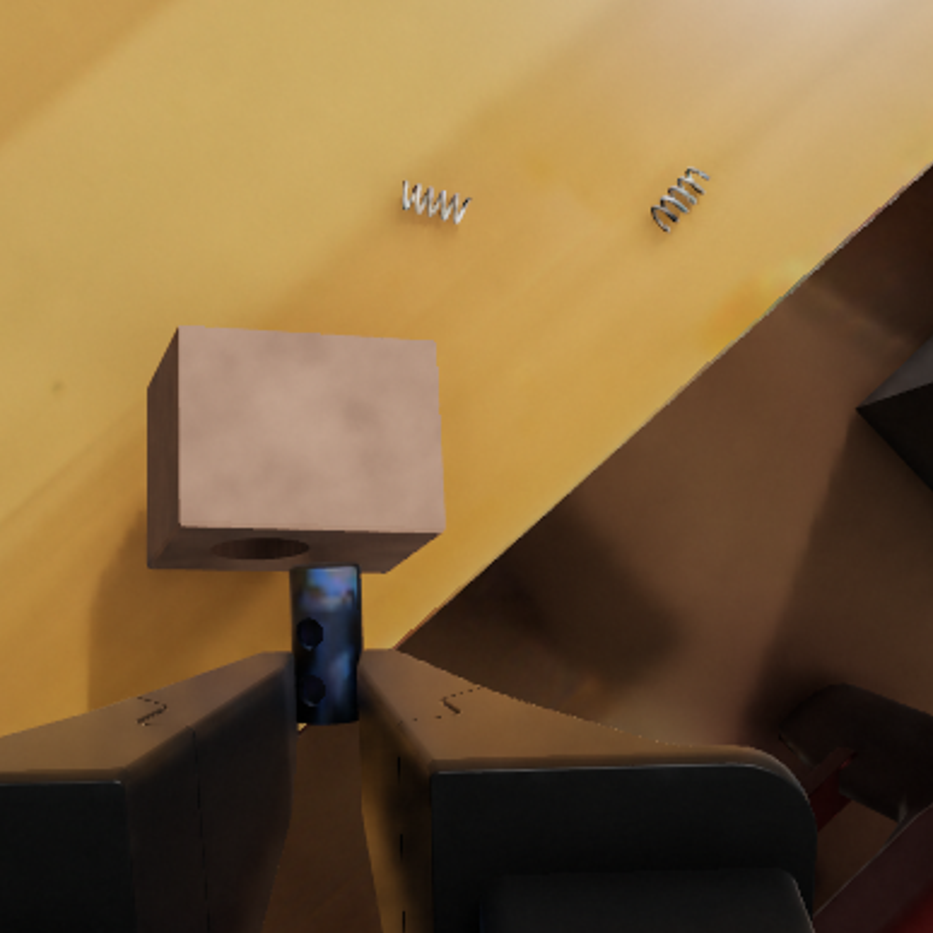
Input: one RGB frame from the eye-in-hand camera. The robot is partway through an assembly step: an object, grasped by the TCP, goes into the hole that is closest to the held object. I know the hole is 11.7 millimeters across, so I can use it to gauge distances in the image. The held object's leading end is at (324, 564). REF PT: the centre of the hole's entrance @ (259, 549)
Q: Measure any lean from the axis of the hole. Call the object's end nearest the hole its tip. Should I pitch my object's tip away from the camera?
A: Yes.
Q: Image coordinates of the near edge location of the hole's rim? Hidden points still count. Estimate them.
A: (258, 538)
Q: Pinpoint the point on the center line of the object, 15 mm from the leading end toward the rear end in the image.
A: (328, 692)
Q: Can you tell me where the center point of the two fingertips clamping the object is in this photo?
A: (337, 680)
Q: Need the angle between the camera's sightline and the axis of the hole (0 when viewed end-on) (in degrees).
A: 78 degrees
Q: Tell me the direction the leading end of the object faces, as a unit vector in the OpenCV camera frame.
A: [-0.03, -1.00, 0.00]
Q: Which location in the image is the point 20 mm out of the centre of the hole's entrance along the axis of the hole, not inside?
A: (262, 720)
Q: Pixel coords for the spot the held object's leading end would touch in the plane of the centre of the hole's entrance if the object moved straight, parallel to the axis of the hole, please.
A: (324, 545)
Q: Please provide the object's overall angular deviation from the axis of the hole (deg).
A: 17 degrees
